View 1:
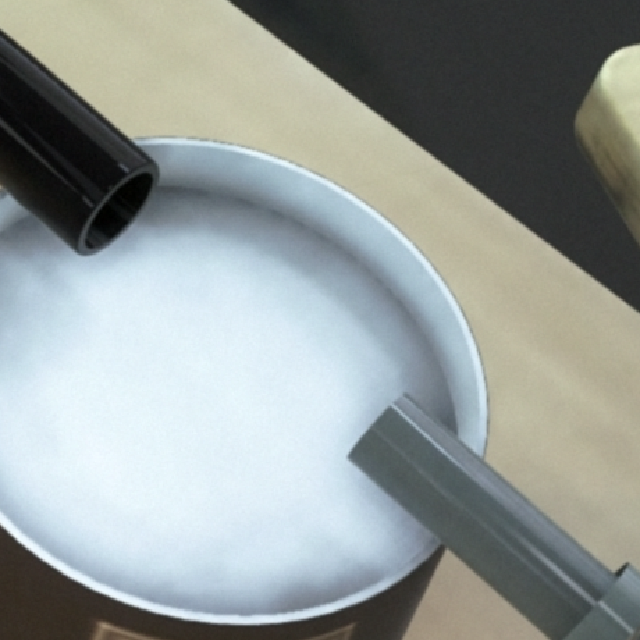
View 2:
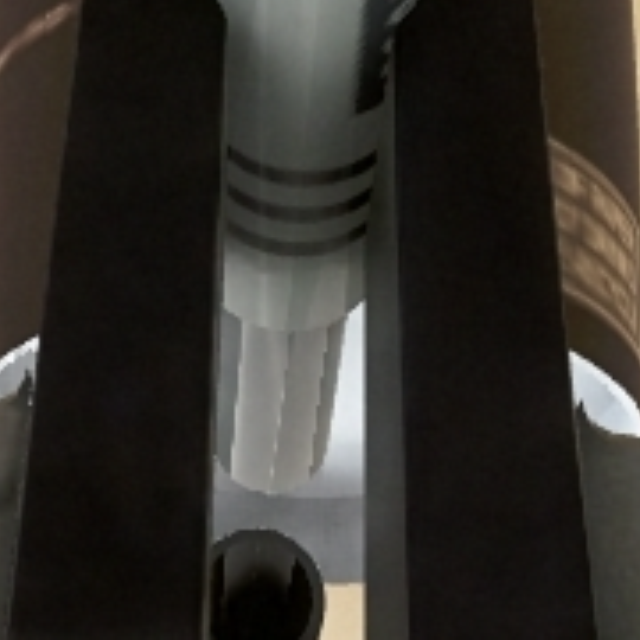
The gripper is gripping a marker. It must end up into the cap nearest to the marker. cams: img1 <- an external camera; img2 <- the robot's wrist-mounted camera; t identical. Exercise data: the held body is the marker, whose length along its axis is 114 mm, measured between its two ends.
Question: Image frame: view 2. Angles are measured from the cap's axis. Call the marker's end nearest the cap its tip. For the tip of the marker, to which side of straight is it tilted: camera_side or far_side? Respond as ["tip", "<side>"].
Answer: ["tip", "camera_side"]
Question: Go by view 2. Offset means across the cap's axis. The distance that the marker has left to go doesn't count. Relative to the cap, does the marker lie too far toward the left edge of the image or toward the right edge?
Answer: It lies too far toward the left edge.
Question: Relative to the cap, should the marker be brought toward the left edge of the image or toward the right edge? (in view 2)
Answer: It should be brought toward the right edge.
